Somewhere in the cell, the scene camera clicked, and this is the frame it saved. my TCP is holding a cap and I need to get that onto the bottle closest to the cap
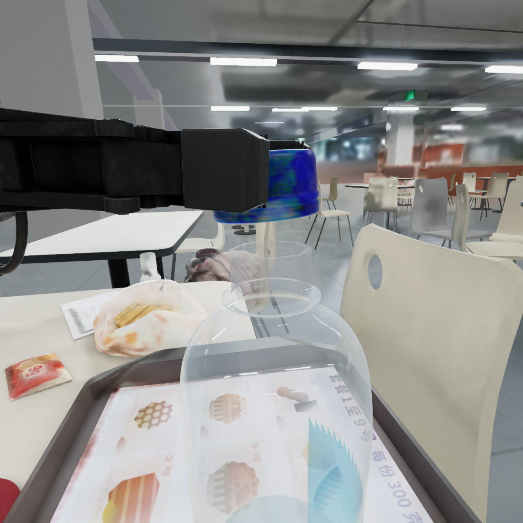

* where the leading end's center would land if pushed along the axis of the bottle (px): [267, 250]
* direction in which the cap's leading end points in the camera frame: [0.09, 0.96, 0.26]
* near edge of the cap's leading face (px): [266, 222]
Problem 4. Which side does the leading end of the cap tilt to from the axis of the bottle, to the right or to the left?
right
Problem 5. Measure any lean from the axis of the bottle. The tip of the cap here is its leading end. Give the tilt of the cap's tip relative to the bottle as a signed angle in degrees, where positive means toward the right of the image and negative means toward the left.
+3°
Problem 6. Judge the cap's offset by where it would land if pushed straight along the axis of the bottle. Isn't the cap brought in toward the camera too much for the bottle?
Yes
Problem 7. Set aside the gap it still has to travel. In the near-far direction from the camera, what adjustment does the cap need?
Move it farther from the camera.
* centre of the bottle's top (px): [270, 248]
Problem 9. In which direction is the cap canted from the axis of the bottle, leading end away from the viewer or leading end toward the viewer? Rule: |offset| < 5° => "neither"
neither
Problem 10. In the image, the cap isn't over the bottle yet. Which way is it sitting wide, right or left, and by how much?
Left, 0.9 mm
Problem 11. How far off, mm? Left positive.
0.9 mm
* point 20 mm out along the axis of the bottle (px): [268, 183]
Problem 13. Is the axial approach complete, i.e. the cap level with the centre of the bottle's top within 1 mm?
no
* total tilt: 3°
